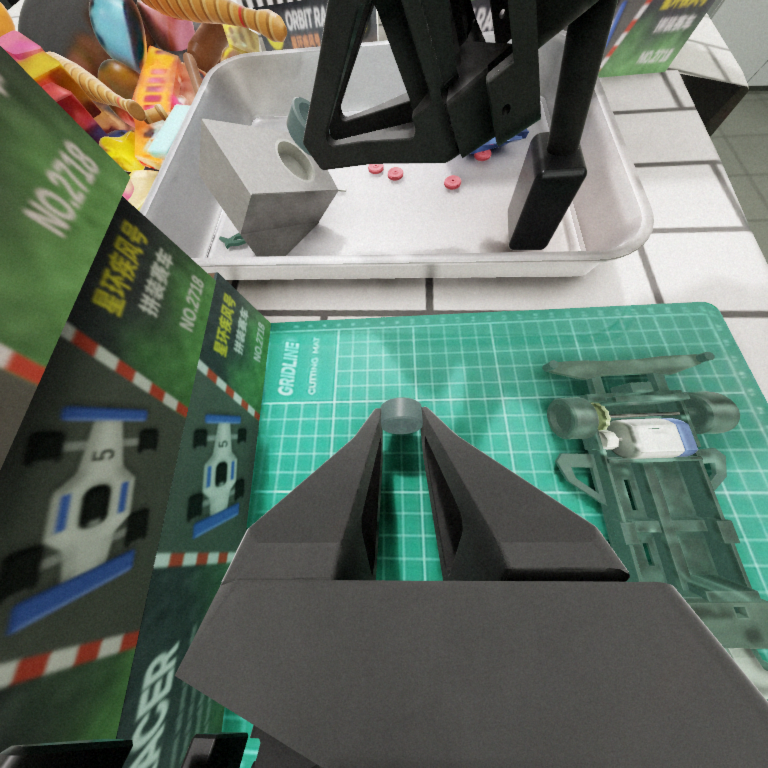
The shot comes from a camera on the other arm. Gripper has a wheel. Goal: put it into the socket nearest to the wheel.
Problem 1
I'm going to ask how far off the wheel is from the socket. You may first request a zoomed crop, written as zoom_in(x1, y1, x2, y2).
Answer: zoom_in(250, 100, 360, 210)
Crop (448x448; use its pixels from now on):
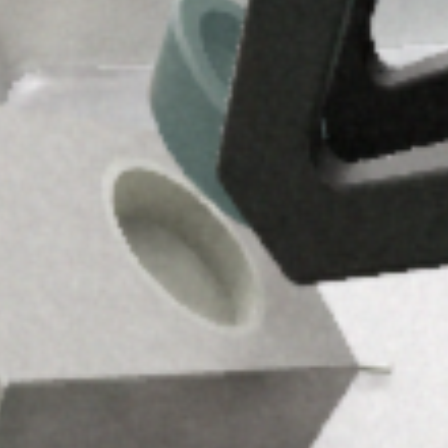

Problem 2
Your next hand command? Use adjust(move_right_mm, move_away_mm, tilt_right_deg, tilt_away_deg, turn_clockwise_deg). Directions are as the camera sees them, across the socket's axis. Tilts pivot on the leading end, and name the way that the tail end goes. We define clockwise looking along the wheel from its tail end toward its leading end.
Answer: adjust(0.0, 0.0, 2, 0, 0)
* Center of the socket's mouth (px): (188, 249)
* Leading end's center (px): (225, 158)
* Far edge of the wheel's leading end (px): (242, 115)
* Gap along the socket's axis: 14.2 mm
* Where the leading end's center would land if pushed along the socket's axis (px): (188, 248)
